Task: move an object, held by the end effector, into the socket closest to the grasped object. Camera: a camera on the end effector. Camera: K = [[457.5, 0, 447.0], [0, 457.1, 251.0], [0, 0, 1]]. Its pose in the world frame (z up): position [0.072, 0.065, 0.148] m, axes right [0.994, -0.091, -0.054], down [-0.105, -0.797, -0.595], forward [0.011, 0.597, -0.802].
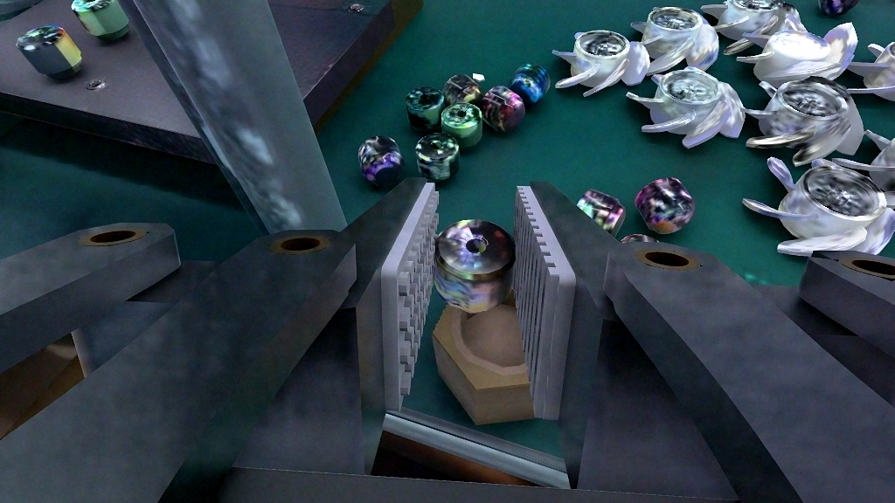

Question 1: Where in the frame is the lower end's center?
(472, 291)
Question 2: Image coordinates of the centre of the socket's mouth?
(503, 324)
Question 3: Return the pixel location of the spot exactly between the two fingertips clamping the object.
(475, 231)
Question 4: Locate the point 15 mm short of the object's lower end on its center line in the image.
(475, 250)
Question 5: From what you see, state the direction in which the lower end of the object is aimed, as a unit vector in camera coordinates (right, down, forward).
[-0.01, 0.68, 0.73]
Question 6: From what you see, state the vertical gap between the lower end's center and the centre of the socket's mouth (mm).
20 mm
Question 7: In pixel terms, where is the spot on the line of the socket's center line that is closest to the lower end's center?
(507, 288)
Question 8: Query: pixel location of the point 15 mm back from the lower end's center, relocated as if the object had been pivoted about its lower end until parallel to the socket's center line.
(471, 256)
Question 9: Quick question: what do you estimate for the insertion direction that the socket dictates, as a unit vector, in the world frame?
[0.00, 0.00, -1.00]
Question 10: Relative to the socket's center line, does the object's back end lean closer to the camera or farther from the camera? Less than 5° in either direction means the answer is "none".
Farther
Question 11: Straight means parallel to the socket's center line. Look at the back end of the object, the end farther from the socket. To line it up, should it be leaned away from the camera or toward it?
Toward it
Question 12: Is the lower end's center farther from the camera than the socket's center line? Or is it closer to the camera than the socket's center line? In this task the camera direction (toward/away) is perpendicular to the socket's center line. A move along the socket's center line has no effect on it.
Closer
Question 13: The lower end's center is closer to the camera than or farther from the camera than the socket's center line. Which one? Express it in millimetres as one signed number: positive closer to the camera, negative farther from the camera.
1
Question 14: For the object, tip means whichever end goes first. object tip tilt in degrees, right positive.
-3
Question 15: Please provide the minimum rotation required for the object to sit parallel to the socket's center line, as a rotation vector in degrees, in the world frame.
[6, -4, 0]
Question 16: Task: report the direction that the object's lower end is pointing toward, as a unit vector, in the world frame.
[-0.08, -0.10, -0.99]
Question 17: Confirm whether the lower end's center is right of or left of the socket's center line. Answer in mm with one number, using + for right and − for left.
-9
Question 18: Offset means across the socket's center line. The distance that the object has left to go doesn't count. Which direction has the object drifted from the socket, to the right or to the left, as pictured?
It has drifted to the left.
